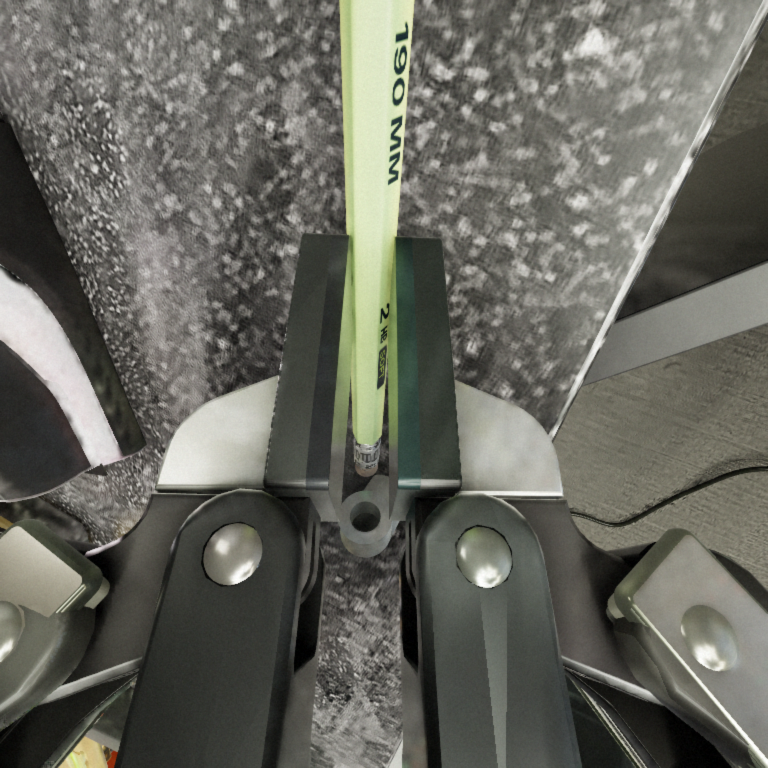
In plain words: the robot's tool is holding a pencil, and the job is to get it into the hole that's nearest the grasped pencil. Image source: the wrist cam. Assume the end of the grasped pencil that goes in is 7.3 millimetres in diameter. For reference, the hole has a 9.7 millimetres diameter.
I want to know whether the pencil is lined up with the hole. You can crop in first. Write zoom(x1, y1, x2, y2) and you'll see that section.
zoom(280, 380, 450, 550)
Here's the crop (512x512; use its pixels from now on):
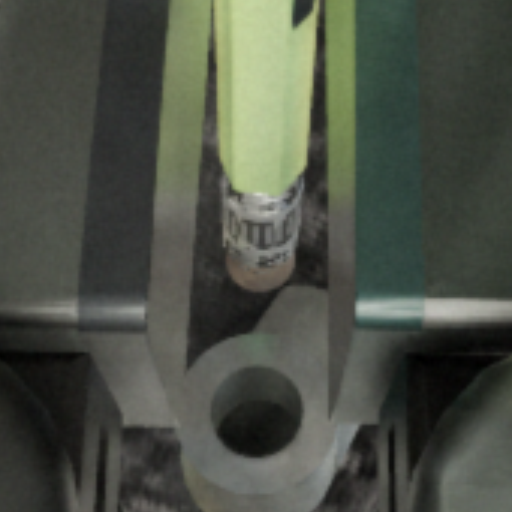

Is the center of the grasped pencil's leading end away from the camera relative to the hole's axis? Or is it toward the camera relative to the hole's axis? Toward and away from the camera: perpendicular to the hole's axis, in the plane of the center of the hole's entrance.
away

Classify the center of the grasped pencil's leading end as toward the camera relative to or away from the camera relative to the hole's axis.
away

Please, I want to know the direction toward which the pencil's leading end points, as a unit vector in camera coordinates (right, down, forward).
[-0.04, 0.62, 0.78]

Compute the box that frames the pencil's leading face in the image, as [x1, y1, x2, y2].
[226, 231, 294, 293]

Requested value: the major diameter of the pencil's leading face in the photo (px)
69 px

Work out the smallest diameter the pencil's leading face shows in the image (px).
62 px

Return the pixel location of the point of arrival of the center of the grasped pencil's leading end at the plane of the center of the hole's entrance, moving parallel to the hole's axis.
(262, 324)

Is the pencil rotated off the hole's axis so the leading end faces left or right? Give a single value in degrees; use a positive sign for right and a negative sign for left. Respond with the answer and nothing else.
-1.3

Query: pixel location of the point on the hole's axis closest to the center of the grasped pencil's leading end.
(254, 354)

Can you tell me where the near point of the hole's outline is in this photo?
(258, 457)

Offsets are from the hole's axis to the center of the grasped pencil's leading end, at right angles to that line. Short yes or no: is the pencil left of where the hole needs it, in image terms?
No

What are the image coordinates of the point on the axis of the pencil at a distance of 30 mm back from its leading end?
(264, 91)

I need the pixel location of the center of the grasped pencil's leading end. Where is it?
(260, 262)

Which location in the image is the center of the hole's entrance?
(256, 410)

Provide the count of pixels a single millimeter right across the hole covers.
9.5

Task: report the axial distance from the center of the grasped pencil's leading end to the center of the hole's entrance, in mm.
15.5 mm
